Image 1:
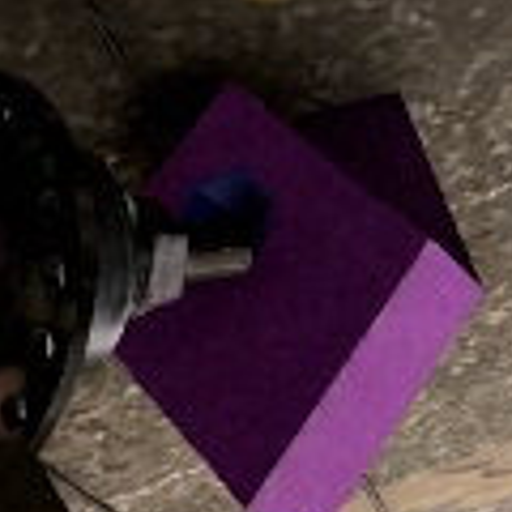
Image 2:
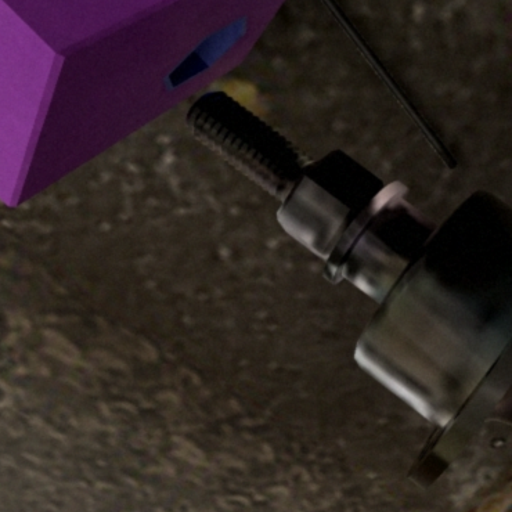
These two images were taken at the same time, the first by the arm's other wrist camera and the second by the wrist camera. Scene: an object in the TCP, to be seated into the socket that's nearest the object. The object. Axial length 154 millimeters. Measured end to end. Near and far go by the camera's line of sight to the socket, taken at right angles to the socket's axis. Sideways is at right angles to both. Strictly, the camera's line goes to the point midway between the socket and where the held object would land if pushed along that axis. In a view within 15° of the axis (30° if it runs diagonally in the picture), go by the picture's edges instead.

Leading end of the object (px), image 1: x=234, y=248
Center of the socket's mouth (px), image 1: x=224, y=219
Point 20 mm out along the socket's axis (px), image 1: x=165, y=179
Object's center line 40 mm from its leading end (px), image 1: x=33, y=264
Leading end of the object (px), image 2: x=202, y=109
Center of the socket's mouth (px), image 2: x=207, y=54
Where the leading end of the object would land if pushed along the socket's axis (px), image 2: x=167, y=74
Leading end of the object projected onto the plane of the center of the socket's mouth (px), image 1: x=253, y=260
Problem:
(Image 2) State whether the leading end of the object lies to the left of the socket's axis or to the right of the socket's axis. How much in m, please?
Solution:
Left, 0.0059 m
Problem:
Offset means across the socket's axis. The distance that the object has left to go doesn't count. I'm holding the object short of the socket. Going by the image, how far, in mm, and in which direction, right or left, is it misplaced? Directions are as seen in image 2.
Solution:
5.9 mm, left
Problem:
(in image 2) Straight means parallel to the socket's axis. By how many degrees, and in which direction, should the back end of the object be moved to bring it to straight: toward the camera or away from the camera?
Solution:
17.1°, away from the camera
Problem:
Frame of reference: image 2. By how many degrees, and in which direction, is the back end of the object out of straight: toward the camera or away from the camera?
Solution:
17.1°, toward the camera
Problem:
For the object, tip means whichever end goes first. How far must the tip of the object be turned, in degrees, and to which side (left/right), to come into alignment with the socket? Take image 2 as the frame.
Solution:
8.8 degrees, right
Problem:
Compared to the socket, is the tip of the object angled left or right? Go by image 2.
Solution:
Left.
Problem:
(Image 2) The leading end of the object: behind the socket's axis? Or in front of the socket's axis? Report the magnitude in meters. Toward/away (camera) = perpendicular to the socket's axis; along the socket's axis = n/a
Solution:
In front, 0.0055 m
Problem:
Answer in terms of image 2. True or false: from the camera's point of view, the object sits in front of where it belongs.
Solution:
True
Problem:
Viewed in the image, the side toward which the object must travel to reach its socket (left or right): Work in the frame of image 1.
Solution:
Left
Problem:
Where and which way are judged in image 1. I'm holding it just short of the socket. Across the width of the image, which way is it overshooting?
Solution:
To the right.
